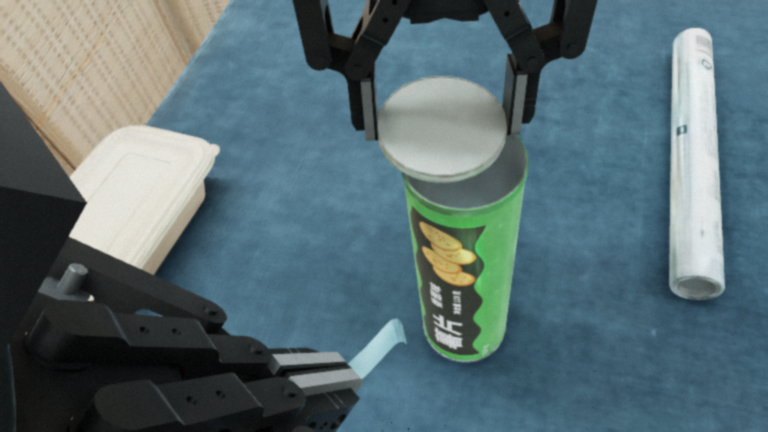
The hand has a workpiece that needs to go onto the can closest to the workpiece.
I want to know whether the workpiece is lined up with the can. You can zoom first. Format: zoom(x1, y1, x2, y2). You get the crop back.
zoom(300, 40, 590, 330)
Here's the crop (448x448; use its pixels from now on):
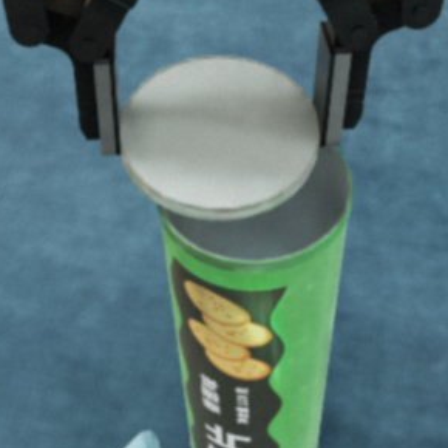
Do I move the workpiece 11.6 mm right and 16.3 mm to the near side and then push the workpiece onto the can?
Not yet. Swing the workpiece's top 4° left and 5° to the far side, pivoting on its bottom. Then make that move, and push it straight on.
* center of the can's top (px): x=252, y=184
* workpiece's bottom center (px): x=218, y=140
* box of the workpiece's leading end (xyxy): [120, 68, 317, 220]
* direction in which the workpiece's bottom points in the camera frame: [0.06, 0.52, 0.85]
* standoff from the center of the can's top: 5.9 mm
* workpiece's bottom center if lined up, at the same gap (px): x=252, y=173
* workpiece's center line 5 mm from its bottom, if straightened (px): x=217, y=130
